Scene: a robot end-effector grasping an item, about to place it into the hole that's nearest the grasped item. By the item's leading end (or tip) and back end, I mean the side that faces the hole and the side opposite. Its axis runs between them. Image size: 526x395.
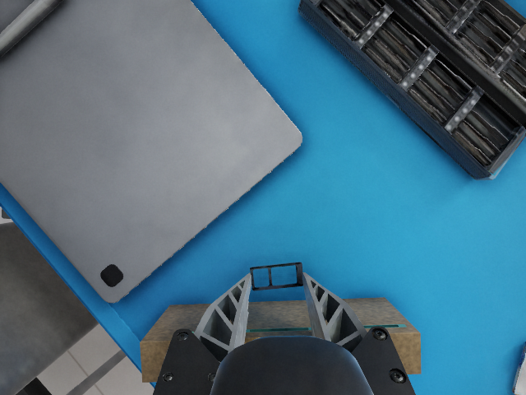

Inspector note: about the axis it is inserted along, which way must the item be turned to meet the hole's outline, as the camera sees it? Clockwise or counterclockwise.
clockwise

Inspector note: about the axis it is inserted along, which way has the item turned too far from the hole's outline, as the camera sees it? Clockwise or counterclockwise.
counterclockwise

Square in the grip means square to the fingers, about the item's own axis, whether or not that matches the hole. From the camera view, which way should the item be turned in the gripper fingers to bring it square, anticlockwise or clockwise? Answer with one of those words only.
clockwise

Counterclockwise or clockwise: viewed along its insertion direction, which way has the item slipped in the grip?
It has slipped counterclockwise in the grip.

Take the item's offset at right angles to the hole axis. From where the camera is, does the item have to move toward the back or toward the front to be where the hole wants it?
front

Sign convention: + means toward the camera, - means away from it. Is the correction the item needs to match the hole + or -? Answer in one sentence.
The correction is +.

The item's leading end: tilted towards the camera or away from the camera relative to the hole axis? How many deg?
away, 0.6°

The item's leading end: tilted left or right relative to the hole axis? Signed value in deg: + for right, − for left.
0.4

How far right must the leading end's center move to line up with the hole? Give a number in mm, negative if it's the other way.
-0.4

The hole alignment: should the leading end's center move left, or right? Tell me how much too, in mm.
left, 0.4 mm

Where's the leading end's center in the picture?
(278, 288)

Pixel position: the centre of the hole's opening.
(279, 329)

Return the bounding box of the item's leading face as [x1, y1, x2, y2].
[252, 285, 303, 291]

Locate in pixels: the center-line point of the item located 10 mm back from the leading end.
(277, 271)

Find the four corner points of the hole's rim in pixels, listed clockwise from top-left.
(249, 329), (308, 327), (309, 329), (249, 331)

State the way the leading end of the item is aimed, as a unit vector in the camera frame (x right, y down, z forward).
[0.05, 1.00, 0.06]

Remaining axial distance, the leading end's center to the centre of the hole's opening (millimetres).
18.6 mm

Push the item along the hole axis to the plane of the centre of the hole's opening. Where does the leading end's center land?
(279, 319)

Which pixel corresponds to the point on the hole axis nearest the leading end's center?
(277, 296)
